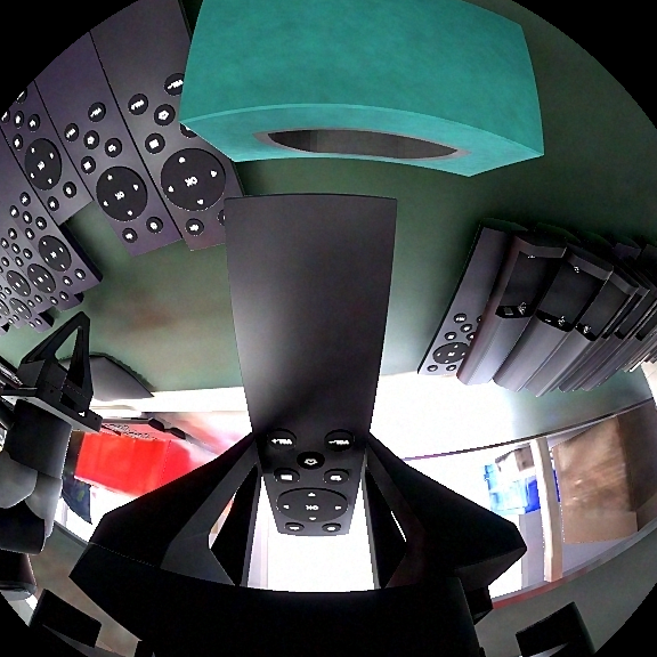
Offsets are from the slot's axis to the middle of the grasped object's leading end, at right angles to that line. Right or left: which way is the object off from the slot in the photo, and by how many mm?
Left, 13.1 mm
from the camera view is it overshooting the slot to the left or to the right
to the left
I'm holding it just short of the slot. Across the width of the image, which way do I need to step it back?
To the right.
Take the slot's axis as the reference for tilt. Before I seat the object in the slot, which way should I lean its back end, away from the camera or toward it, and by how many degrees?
Toward the camera, by 5.4 degrees.
